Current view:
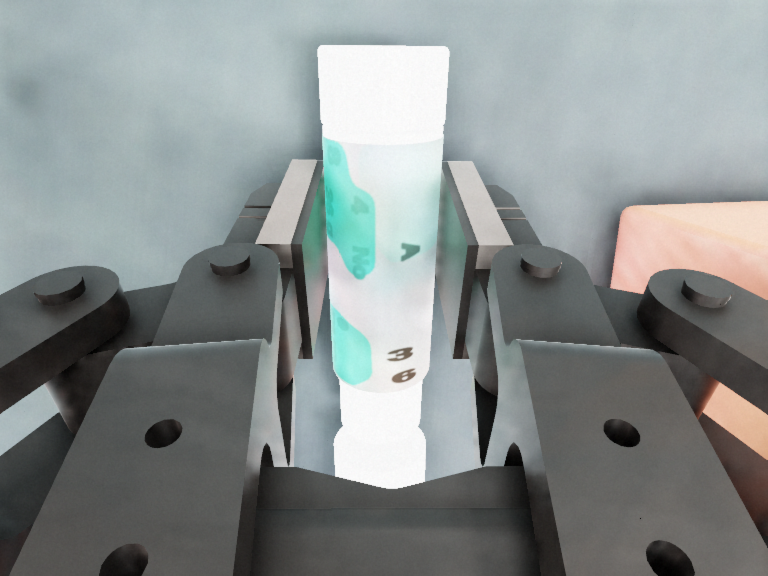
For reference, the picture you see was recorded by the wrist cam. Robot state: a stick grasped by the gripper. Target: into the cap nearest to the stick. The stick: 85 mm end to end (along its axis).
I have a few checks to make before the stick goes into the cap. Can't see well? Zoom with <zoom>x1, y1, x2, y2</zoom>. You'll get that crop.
<zoom>110, 100, 560, 550</zoom>
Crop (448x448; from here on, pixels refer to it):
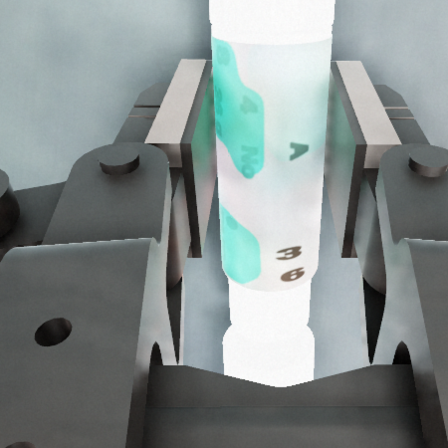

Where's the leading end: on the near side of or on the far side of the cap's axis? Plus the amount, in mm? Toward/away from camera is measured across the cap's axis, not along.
Far side, 2 mm

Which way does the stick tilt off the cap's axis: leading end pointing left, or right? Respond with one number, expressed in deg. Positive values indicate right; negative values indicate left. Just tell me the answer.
-1

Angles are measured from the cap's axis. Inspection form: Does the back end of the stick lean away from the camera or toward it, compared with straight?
The back end leans 7° toward the camera.

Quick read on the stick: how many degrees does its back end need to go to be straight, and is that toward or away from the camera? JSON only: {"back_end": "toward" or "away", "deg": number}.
{"back_end": "away", "deg": 7}
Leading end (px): (269,314)
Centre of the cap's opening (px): (268,338)
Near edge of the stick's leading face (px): (269,343)
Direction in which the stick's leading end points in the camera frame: [-0.01, 0.89, 0.45]
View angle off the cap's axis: 53 deg
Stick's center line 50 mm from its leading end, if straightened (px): (266,123)
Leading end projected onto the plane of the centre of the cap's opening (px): (269,333)
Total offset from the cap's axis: 2 mm
